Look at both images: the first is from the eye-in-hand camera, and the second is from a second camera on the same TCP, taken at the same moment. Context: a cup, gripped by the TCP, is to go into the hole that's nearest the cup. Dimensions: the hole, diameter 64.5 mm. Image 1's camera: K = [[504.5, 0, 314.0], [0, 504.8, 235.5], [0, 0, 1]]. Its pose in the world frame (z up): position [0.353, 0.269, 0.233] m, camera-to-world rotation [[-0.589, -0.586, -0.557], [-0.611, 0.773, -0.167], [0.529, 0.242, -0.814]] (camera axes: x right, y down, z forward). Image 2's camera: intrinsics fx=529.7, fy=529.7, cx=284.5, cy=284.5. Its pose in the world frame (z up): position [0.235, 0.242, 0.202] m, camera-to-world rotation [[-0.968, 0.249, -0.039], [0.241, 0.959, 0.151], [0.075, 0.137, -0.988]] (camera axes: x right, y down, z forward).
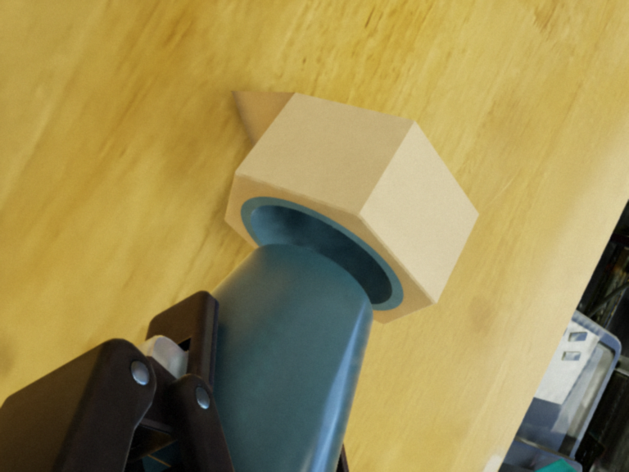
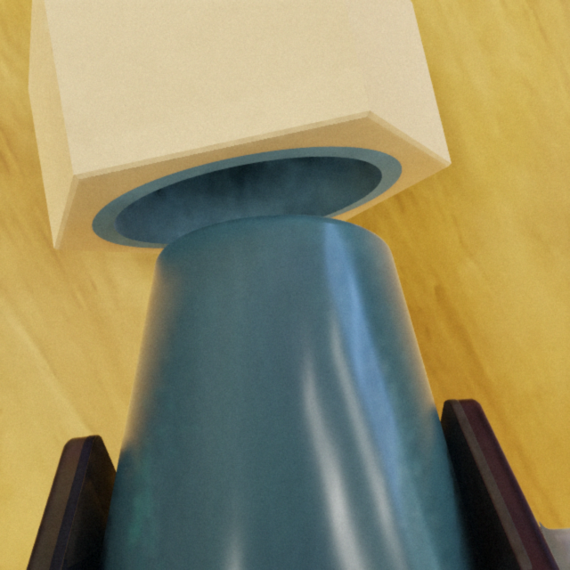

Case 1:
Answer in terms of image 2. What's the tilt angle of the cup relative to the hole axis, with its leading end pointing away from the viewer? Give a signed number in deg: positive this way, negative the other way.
+13
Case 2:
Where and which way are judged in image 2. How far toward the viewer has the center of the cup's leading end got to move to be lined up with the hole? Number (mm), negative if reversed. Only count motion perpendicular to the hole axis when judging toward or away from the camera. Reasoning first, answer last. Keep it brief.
Image 2: leading end at [274, 262], hole at [250, 208]
Image 1: leading end at [308, 292], hole at [318, 258]
Let g be the gap along the axis, d the offset away from image 2's camera, and s the offset to the right in image 2
s ≈ 2.9 mm
In image 2 it looks 13.5 mm out along the axis: 0.97 g + 0.25 d = 13.5
In image 1 it looks 3.6 mm across the axis (right is positive): -0.6 d + 0.8 s = 3.6
Solving: g = 14.5 mm, d = -2.1 mm
So: -2.1
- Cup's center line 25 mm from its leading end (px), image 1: [279, 343]
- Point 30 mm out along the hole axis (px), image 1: [279, 321]
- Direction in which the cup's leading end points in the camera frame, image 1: [0.41, -0.67, 0.62]
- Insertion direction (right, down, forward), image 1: [0.49, -0.78, 0.39]
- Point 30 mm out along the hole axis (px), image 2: [275, 329]
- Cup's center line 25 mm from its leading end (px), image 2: [279, 367]
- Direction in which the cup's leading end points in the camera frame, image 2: [-0.05, -0.95, 0.32]
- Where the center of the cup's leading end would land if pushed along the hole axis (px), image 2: [262, 204]
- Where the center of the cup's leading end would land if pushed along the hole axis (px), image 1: [326, 262]
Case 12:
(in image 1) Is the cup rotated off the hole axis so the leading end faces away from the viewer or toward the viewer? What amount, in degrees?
Away, 15°
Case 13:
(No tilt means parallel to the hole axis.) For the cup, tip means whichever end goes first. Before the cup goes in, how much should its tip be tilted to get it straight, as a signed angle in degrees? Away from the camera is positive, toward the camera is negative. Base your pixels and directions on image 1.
-15°
